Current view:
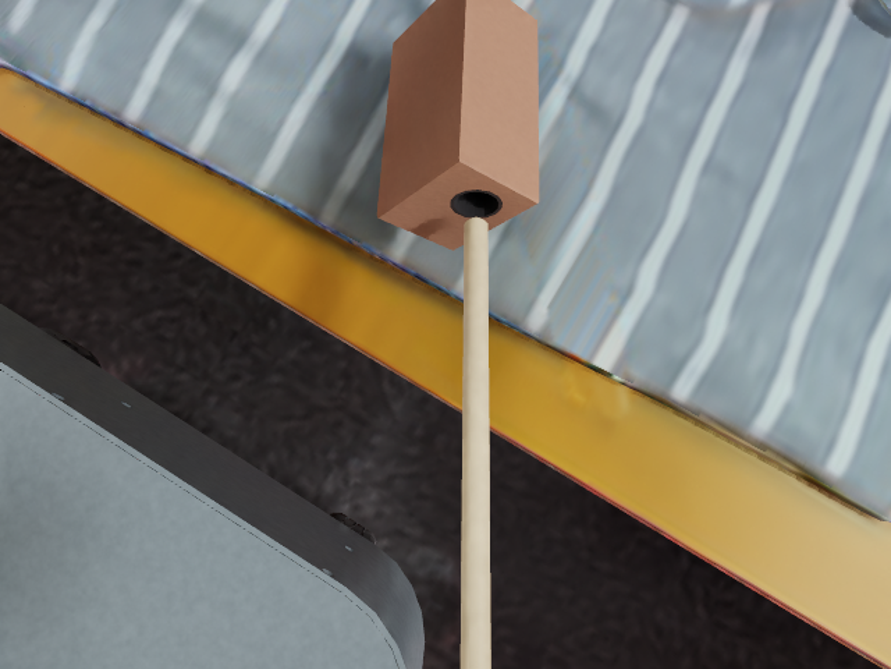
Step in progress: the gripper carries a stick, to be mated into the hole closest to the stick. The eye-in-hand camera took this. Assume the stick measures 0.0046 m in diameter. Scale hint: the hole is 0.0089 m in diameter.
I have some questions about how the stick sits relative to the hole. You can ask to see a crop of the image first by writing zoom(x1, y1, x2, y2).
zoom(350, 100, 600, 350)
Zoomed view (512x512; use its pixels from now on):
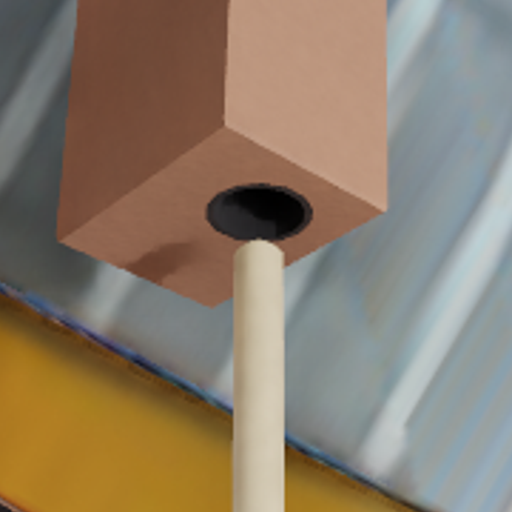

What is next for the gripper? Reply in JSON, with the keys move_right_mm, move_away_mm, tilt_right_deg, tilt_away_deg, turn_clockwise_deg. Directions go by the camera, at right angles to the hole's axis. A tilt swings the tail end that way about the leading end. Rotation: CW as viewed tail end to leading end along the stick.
{"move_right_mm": 0.0, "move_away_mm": 1.6, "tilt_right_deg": -2, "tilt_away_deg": 1, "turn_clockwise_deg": 0}

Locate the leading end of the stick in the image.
[258, 246]

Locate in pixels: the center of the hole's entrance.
[259, 214]

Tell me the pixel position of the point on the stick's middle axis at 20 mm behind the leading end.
[258, 442]

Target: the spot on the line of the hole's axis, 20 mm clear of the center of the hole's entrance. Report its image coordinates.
[253, 403]

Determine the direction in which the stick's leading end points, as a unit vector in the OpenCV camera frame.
[0.02, -0.93, 0.38]

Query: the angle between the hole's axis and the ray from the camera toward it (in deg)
57 deg

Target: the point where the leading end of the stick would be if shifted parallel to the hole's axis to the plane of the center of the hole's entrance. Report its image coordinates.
[259, 205]

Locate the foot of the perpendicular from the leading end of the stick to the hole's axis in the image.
[257, 255]
